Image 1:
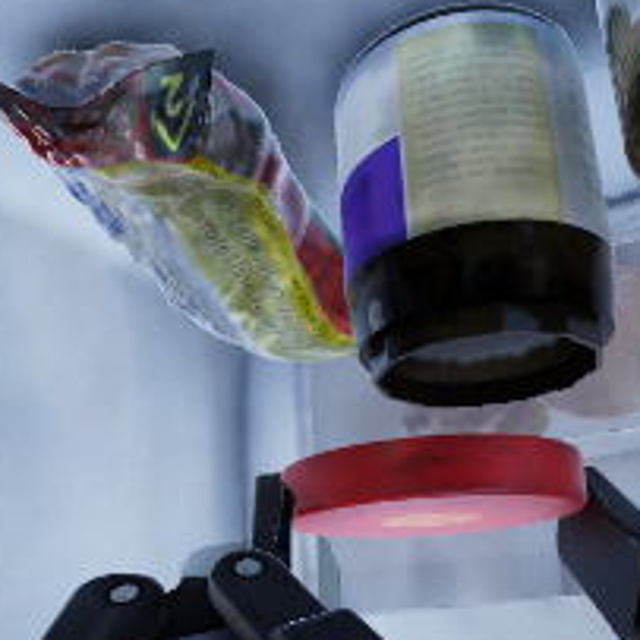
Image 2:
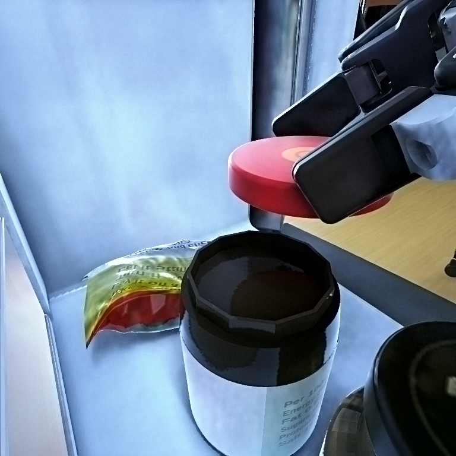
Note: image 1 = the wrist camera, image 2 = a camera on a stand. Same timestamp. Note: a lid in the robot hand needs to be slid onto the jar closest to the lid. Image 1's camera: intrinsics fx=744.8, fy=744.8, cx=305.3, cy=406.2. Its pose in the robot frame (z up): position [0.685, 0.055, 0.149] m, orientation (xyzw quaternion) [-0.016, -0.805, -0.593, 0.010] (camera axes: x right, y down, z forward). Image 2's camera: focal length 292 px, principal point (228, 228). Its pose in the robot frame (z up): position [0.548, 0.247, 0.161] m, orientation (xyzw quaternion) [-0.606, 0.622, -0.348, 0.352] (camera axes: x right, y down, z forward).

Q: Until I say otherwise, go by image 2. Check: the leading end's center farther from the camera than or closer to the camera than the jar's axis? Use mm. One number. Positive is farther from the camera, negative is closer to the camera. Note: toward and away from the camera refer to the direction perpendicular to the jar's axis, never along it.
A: +24.4
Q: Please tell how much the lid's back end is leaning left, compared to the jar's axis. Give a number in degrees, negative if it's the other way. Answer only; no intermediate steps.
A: +1
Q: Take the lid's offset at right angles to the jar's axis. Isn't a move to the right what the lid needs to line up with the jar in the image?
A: No
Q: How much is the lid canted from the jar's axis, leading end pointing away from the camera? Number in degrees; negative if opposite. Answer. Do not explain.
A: +1
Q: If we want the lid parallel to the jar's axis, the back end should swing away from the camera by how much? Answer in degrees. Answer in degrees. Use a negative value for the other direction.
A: +1
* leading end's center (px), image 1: (425, 469)
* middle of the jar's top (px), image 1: (485, 375)
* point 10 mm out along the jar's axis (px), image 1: (490, 413)
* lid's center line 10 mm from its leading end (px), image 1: (430, 515)
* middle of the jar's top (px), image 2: (259, 267)
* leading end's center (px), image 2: (306, 181)
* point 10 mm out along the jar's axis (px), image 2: (260, 246)
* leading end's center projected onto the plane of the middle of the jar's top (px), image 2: (298, 238)
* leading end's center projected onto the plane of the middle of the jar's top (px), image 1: (415, 349)
